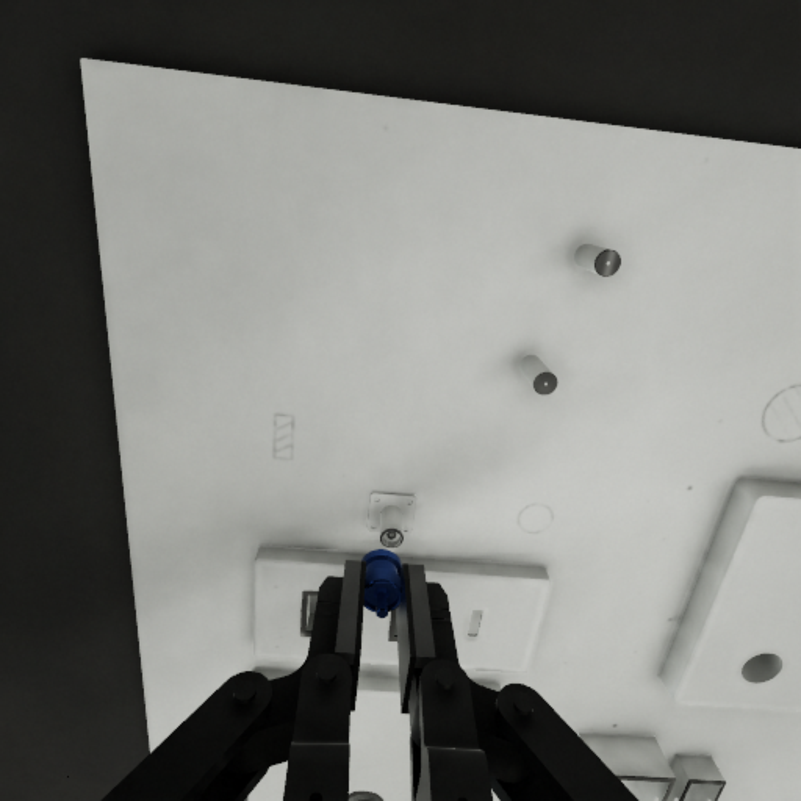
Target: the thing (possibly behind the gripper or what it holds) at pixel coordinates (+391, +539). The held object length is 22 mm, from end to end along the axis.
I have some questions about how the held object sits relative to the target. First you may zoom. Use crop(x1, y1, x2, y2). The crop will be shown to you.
crop(290, 480, 450, 640)
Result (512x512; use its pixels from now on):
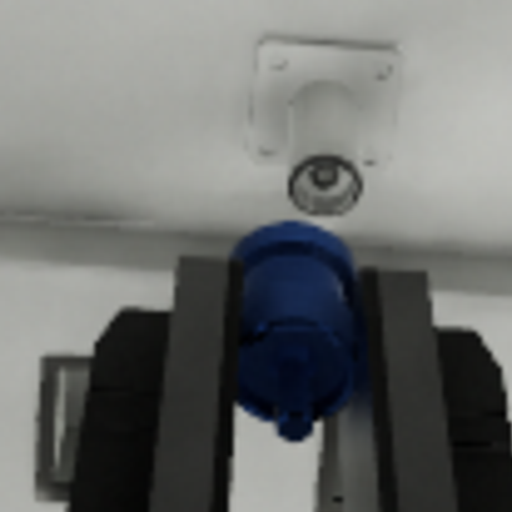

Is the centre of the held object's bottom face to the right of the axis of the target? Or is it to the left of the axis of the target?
Left

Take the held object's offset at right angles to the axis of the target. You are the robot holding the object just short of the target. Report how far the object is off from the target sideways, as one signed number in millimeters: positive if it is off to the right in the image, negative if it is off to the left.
-3.8 mm

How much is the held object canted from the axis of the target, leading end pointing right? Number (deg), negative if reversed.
-1

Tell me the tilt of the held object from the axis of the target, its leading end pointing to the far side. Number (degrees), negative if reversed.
1

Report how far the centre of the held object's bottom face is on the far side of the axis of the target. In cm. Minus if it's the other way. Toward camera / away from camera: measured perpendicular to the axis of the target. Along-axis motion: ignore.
0.32

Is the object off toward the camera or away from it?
away

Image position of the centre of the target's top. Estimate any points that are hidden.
(325, 188)

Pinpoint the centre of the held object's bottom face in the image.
(290, 274)

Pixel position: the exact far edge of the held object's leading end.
(290, 329)

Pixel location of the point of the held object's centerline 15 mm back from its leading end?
(291, 374)

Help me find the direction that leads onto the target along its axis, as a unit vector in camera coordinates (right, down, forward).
[-0.02, -0.37, 0.93]

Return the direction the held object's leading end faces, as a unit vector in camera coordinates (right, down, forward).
[-0.04, -0.36, 0.93]

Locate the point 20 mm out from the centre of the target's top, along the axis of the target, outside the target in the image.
(326, 311)

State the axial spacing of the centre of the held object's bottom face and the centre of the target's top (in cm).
1.04 cm

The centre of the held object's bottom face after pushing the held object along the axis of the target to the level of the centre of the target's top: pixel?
(291, 212)
